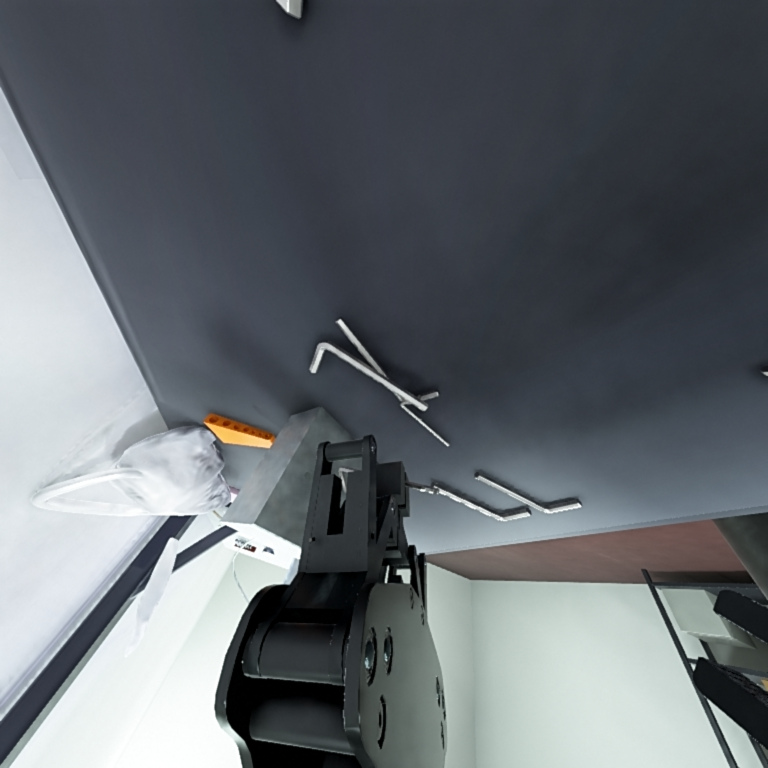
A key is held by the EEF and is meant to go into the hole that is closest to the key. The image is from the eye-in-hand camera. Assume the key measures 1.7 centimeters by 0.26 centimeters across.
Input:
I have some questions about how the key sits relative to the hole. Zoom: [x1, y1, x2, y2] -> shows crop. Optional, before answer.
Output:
[240, 390, 440, 590]
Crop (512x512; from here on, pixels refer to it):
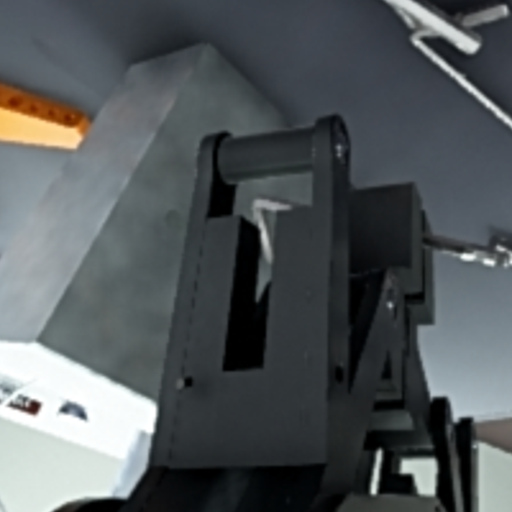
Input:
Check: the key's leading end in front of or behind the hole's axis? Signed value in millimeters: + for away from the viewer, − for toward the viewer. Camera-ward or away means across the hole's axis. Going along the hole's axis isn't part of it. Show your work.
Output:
Leading end at (259, 228), hole at (193, 234)
Gap along the axis ≈ 25.5 mm
Pushed straight in, it lands at (183, 233)
Its miss has a component of 10.1 px toward the viewer
Scale that way ≈ 3.37 px/mm
Offset = 10.1 / 3.37 = 3.0 mm
Answer: -3.0
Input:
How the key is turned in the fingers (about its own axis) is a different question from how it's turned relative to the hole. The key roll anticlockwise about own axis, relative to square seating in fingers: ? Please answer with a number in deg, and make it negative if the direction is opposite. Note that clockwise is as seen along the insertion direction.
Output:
-16
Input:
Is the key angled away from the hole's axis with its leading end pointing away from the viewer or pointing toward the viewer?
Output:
Toward
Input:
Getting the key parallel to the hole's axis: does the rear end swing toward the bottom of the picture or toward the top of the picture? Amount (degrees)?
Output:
Up, 14°
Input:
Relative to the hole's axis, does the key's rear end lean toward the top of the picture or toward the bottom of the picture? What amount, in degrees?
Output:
Down, 14°
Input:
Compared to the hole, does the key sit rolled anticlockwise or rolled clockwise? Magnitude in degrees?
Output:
Clockwise, 23°
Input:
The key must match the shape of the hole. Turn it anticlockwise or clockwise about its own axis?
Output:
Anticlockwise
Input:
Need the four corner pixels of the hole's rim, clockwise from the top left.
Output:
(171, 206), (222, 244), (215, 261), (162, 223)
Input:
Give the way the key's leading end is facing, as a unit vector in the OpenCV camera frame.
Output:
[-0.87, -0.01, 0.49]
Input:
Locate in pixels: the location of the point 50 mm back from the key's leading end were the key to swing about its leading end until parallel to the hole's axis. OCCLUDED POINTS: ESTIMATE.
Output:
(466, 213)
